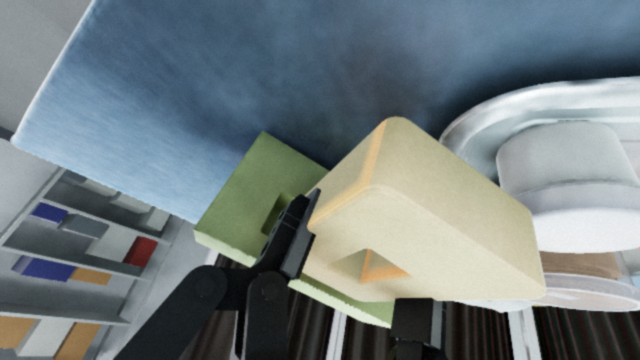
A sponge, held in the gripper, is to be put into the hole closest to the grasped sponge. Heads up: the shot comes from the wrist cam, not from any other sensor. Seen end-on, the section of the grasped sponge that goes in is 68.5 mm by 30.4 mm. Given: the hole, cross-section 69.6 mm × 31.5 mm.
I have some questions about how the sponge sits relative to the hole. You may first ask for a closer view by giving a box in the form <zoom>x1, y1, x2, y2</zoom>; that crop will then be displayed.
<zoom>220, 0, 580, 360</zoom>
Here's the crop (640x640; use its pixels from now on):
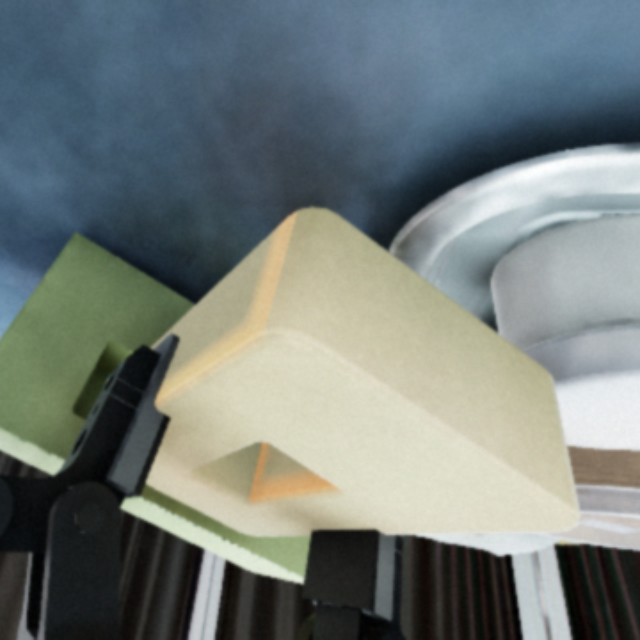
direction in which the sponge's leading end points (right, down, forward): [-0.45, 0.40, 0.80]
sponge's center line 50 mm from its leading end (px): (269, 428)
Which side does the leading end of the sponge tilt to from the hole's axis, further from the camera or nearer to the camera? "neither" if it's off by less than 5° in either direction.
neither
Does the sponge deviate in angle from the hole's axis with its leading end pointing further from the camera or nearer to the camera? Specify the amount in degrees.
nearer, 3.9°
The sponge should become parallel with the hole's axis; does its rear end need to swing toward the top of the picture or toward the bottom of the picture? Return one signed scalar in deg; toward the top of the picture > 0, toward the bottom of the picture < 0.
-1.0
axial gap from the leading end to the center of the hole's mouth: 4.3 mm
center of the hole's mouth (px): (171, 417)
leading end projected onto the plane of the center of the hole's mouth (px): (178, 456)
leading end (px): (183, 455)
